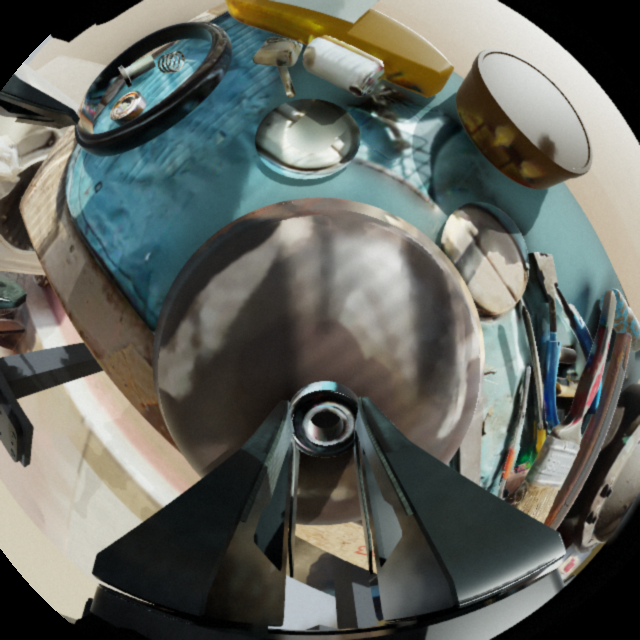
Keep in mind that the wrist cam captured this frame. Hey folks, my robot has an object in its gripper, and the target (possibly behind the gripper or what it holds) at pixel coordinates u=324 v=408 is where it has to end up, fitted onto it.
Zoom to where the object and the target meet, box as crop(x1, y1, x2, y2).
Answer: crop(140, 220, 450, 530)
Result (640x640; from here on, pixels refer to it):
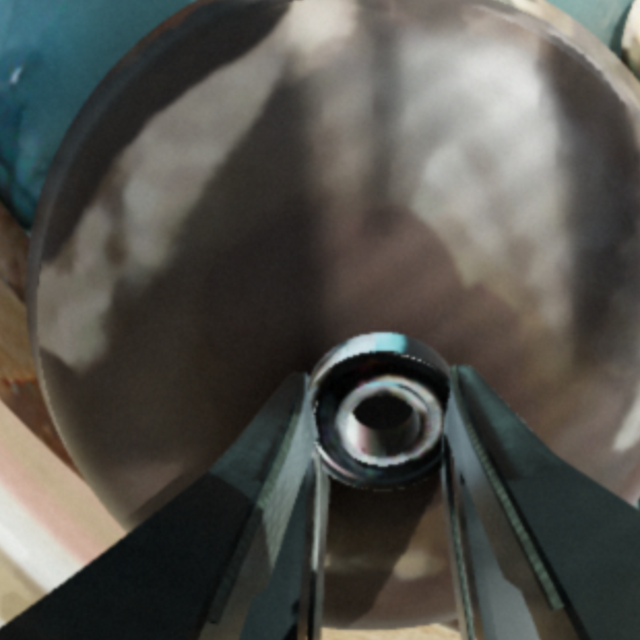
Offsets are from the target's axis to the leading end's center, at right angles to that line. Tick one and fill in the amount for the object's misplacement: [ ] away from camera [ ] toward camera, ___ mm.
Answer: Away from camera, 1.4 mm
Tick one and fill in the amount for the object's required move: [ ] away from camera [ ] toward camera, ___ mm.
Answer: Toward camera, 1.4 mm
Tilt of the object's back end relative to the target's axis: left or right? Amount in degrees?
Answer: 0°
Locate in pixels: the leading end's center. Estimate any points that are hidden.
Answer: [381, 402]
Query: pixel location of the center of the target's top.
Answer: [380, 388]
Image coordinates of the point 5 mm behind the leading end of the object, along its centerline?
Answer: [382, 415]
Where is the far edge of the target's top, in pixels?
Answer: [393, 548]
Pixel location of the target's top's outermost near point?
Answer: [363, 182]
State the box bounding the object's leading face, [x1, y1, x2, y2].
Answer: [305, 331, 457, 464]
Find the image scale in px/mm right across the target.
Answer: 5.3
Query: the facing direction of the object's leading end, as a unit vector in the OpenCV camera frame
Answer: [-0.01, -0.14, 0.99]
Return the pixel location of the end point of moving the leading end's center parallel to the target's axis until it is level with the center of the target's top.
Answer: [381, 394]
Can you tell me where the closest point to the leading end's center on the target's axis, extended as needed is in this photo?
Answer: [380, 395]
